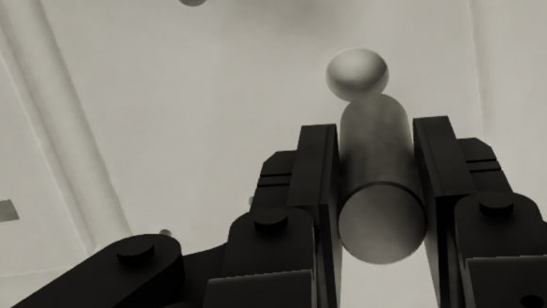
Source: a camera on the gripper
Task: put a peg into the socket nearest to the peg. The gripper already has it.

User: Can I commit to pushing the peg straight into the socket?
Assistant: No. Swing the peg's rear end 13° away from the viewer, pivoting on its leading end. Move the peg 4.1 mm to the left and 4.2 mm away from the viewer. Then push it straight in.
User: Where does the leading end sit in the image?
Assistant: (374, 124)
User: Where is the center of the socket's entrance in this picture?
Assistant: (356, 75)
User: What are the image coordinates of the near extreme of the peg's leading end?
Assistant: (373, 92)
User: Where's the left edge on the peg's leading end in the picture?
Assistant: (340, 125)
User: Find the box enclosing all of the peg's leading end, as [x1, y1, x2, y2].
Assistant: [340, 92, 408, 156]
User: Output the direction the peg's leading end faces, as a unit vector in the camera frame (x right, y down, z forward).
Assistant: [-0.01, -0.25, 0.97]
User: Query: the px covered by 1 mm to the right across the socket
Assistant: 3.7
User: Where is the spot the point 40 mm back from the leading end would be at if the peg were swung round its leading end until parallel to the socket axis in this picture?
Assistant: (379, 241)
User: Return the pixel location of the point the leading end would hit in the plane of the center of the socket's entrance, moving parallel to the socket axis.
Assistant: (371, 61)
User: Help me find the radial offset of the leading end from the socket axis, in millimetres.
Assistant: 5.9 mm
